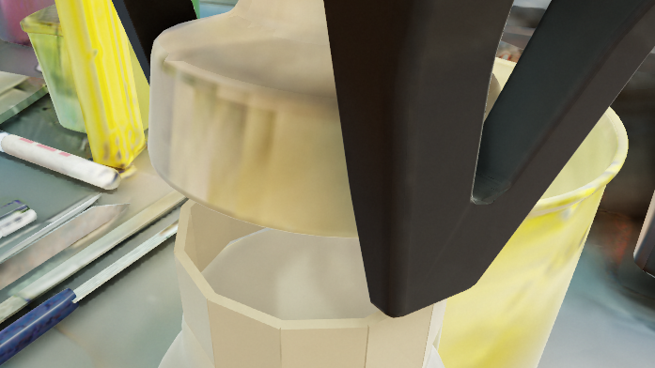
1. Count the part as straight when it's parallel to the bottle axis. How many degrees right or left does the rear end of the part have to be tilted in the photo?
4.9° left.
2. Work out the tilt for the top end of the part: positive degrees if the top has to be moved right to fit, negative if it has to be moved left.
-4.9°
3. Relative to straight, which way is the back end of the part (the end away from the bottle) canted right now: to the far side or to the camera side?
Far side
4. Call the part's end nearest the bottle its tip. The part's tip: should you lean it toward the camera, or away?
away
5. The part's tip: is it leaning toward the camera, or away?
toward
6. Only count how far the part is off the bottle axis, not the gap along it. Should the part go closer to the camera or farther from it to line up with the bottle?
Closer
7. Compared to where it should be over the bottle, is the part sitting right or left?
left
